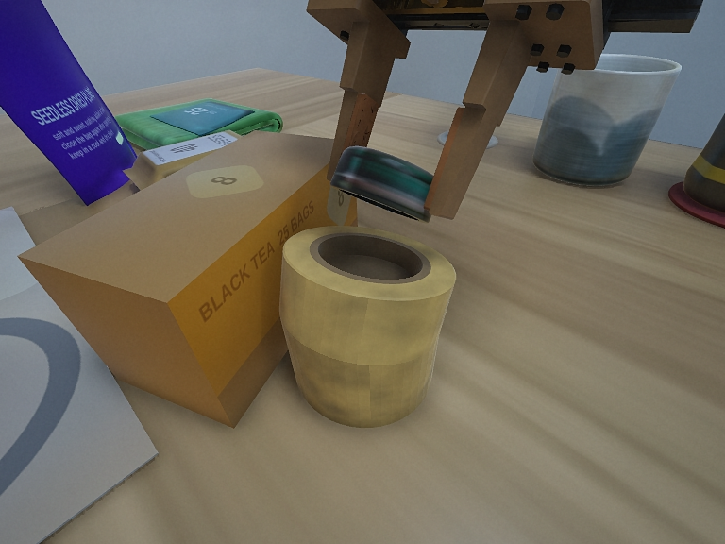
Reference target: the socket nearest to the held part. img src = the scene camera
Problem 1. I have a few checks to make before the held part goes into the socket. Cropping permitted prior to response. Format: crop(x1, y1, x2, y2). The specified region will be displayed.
crop(280, 110, 470, 300)
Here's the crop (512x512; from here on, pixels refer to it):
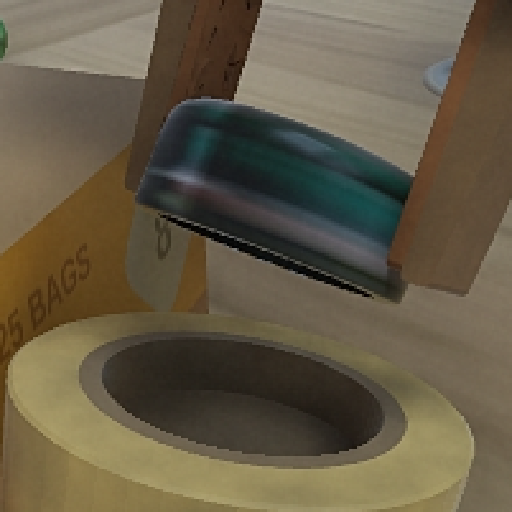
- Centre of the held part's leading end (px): (266, 256)
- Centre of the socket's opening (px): (243, 389)
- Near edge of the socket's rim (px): (233, 450)
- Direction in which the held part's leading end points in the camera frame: [-0.36, 0.92, 0.15]
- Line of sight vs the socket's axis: 68°
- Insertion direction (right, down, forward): [-0.15, 0.89, 0.43]
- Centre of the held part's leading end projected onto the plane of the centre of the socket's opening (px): (242, 387)
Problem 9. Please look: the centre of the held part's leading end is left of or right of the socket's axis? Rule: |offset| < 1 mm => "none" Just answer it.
none
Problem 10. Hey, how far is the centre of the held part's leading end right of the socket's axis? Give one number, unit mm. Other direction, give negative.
0
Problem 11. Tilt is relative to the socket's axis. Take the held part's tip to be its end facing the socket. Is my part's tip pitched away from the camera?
No.
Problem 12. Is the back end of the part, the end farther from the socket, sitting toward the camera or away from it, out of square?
Away from it
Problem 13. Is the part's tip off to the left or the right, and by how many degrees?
The left, 11°
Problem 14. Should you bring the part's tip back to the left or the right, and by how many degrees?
The right, 11°
